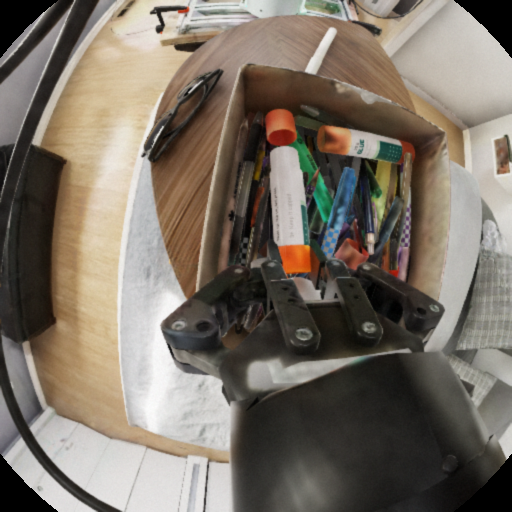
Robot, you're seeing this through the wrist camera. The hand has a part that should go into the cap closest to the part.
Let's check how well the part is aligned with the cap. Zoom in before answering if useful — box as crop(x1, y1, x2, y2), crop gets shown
crop(200, 100, 350, 250)
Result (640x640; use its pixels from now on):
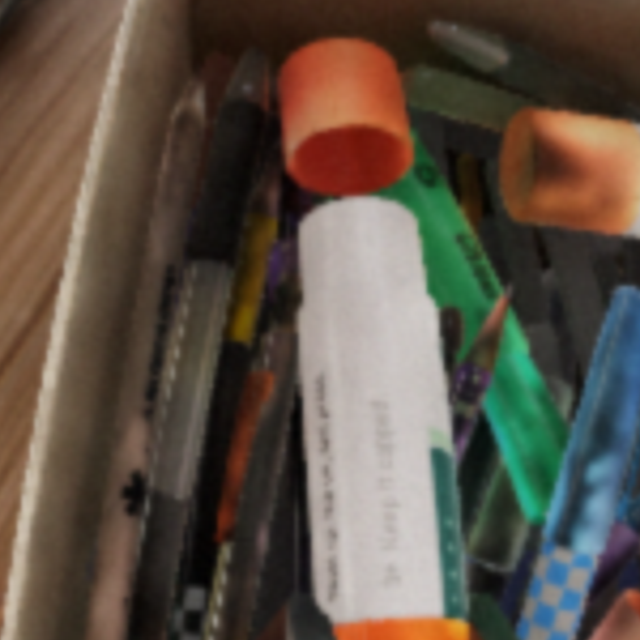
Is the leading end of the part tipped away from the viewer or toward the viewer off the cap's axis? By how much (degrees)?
Toward, 1 degree
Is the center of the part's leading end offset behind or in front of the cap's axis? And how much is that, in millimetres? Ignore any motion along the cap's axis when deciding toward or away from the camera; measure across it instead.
0 mm
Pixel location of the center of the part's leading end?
(357, 230)
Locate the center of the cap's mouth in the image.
(349, 161)
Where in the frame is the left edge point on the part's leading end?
(298, 236)
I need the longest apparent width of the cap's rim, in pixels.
118 px
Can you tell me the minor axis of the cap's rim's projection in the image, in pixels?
69 px
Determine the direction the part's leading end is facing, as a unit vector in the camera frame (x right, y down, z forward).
[-0.04, -0.99, 0.12]
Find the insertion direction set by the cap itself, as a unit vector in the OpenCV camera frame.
[-0.05, -0.99, 0.14]
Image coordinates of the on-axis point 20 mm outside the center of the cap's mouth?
(359, 239)
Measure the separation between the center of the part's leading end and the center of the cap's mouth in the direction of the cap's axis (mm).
18 mm
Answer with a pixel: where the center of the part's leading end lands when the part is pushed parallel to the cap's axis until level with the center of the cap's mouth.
(348, 160)
